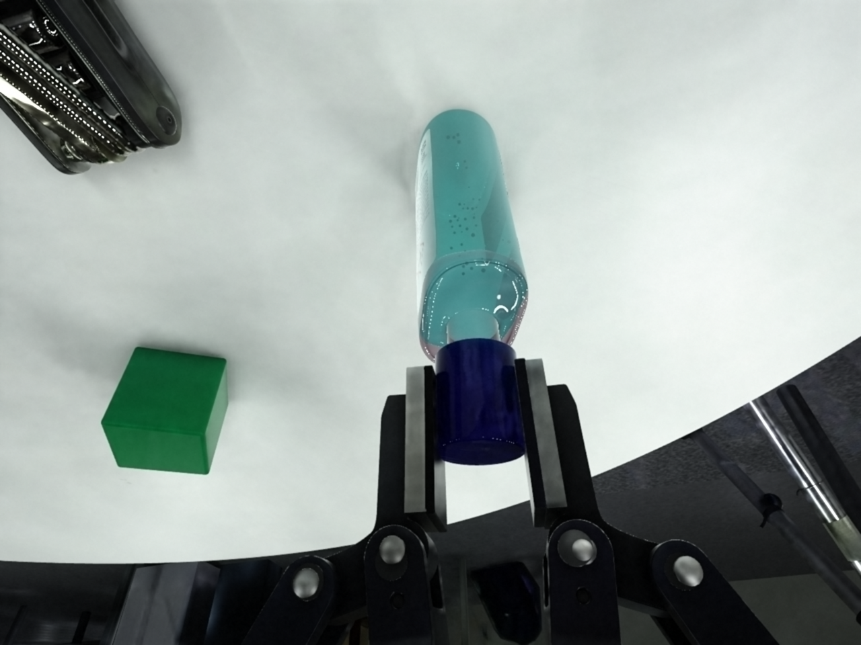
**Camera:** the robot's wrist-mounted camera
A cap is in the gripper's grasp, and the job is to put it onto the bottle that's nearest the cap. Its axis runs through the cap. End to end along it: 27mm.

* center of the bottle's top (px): [472, 328]
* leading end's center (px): [475, 356]
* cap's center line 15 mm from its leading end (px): [477, 408]
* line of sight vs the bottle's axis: 49°
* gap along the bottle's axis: 12.4 mm
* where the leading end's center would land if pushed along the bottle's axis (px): [472, 322]
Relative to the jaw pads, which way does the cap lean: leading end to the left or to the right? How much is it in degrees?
right, 2°
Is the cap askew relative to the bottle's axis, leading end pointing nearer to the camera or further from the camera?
nearer
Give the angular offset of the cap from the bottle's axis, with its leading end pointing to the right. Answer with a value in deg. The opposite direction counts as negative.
3
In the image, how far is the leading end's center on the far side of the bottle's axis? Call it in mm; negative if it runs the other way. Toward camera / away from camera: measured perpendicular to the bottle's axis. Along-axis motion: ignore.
-2.3
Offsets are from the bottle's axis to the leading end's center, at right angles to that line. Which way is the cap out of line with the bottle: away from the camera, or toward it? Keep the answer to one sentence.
It is out of line toward the camera.
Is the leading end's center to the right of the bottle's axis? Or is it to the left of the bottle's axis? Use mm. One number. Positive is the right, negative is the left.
0.2
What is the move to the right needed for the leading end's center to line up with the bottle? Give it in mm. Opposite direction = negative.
-0.2
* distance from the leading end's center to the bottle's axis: 2.3 mm
